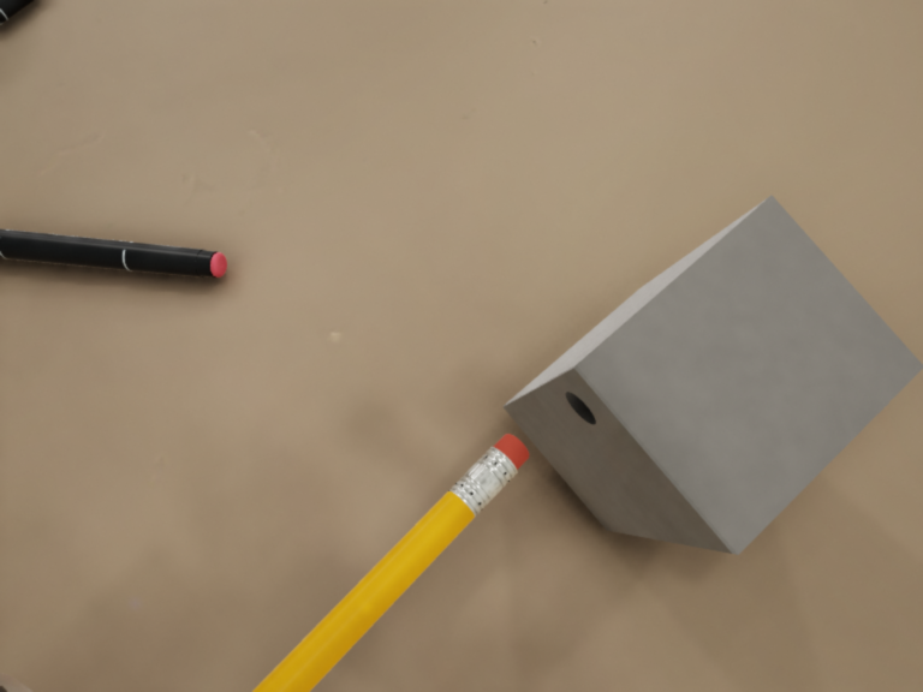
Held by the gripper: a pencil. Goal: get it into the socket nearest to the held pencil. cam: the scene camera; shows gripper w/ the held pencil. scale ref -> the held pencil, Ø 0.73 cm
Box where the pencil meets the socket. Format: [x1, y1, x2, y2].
[340, 330, 620, 610]
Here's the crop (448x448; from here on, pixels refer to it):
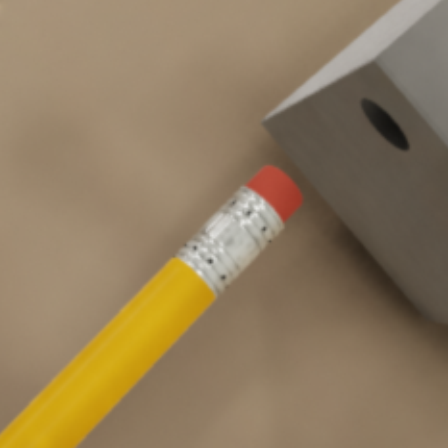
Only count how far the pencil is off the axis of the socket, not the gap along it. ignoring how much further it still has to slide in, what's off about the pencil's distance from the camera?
it's too far
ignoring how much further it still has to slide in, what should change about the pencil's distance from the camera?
make it closer
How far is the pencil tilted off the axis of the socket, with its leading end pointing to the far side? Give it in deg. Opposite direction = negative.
+6
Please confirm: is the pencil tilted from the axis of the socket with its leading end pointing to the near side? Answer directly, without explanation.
no
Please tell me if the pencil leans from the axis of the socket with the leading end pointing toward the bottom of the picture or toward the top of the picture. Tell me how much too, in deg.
up, 4 deg
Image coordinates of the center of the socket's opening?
(384, 124)
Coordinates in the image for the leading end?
(285, 182)
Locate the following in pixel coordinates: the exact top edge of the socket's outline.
(361, 98)
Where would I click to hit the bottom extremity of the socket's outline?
(407, 150)
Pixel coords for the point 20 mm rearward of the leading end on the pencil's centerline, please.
(174, 297)
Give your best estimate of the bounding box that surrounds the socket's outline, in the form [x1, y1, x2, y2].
[360, 98, 409, 150]
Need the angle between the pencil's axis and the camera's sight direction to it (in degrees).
73 deg
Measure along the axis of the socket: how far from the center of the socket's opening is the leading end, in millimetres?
13.3 mm
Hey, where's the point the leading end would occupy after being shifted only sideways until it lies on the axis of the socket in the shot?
(305, 194)
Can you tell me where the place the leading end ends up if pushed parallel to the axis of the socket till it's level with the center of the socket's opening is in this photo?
(362, 114)
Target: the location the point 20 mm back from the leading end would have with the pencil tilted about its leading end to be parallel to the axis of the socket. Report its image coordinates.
(164, 288)
